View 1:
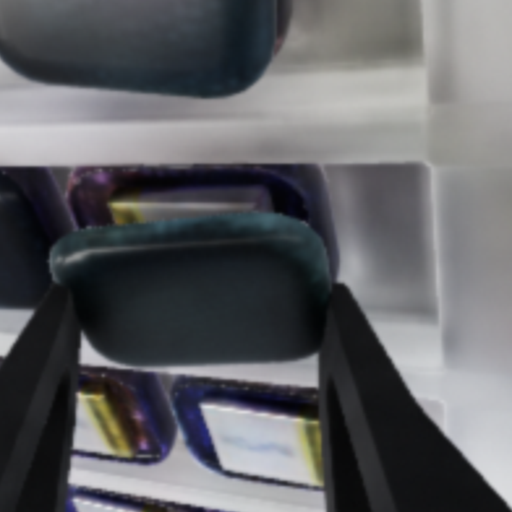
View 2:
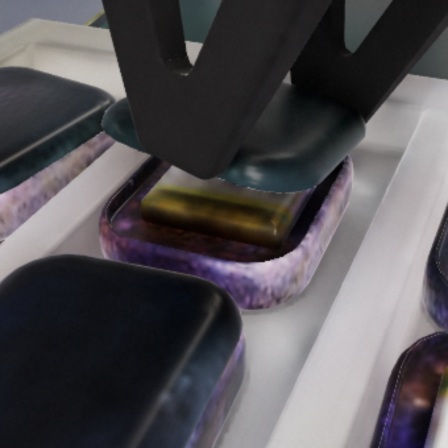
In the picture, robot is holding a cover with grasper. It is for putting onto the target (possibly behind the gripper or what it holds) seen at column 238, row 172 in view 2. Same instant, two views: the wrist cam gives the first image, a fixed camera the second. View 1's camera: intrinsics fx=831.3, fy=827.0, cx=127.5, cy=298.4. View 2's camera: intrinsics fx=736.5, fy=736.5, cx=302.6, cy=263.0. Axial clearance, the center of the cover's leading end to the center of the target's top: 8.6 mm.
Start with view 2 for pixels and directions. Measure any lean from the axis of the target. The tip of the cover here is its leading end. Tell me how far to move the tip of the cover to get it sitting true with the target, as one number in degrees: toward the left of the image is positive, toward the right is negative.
-11°
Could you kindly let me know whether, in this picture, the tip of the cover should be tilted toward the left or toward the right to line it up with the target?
The tip should be tilted toward the right.
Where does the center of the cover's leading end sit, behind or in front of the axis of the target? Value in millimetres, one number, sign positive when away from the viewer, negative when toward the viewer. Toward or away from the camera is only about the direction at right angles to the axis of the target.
2
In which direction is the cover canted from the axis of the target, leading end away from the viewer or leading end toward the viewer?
Toward
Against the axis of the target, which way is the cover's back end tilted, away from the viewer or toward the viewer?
Away
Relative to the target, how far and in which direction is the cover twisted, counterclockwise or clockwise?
It's twisted 3° clockwise.
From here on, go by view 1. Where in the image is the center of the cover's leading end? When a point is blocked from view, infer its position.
(194, 295)
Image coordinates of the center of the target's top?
(197, 258)
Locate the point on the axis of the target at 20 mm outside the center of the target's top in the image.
(162, 340)
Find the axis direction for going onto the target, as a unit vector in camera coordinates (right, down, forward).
[0.34, -0.71, 0.62]
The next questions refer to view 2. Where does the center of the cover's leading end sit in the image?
(244, 126)
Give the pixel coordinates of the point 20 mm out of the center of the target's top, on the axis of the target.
(234, 70)
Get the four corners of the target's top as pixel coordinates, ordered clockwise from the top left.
(204, 125), (329, 147), (280, 230), (135, 199)
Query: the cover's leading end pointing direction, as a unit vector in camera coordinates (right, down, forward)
[-0.20, 0.84, 0.50]
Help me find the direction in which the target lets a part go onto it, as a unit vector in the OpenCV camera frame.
[-0.02, 0.78, 0.62]
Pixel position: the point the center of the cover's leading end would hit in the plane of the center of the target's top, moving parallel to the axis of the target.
(245, 167)
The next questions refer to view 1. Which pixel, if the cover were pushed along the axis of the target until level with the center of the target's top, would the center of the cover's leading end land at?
(208, 261)
